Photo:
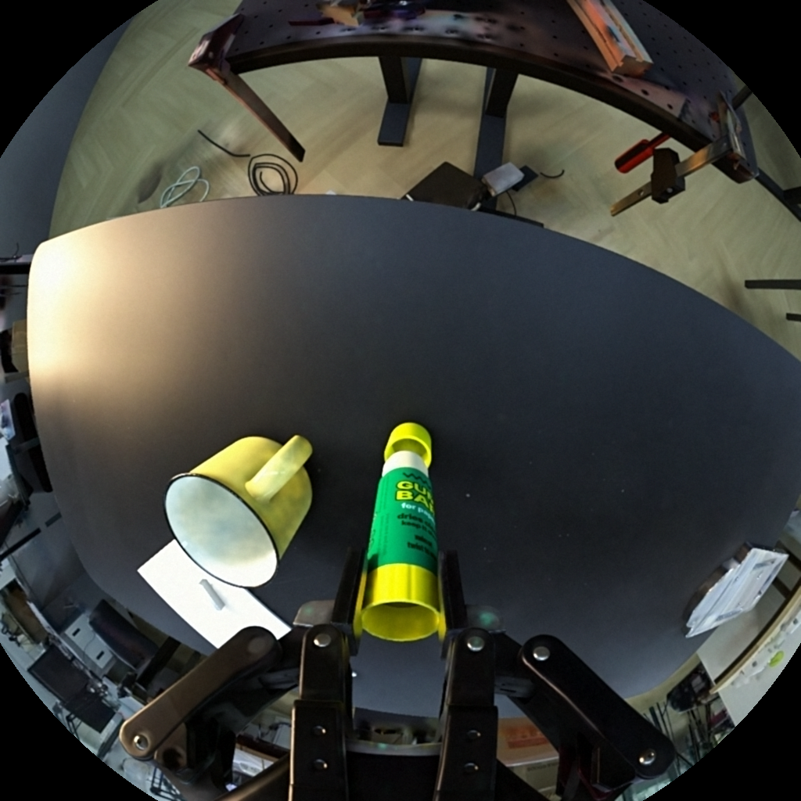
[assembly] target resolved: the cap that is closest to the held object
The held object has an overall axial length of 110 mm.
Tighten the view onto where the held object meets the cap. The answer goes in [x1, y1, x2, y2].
[340, 420, 520, 600]
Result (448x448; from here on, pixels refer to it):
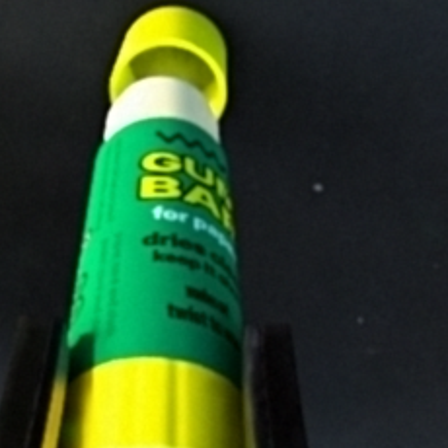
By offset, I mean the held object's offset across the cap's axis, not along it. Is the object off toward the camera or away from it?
away
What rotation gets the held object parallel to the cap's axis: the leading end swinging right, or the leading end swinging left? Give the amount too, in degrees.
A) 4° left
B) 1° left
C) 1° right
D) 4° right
D
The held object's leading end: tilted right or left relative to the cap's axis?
left
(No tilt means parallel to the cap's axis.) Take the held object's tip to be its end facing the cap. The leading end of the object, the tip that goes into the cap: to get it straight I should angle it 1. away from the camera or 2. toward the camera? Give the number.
1
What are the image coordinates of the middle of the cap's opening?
(167,93)
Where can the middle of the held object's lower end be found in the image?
(162,119)
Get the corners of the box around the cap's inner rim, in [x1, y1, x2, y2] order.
[115, 44, 220, 139]
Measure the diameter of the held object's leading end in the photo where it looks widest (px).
99 px
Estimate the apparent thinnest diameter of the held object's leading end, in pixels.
84 px
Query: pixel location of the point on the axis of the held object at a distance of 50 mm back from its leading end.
(158,246)
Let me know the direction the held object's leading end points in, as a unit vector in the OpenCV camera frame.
[0.03, -0.32, 0.95]
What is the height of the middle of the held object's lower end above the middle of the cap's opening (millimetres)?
12 mm
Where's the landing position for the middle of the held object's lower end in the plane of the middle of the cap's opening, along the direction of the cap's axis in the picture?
(166,98)
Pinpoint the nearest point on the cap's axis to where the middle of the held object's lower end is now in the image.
(163,113)
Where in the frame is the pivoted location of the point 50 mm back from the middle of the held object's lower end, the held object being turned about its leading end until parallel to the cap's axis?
(141,230)
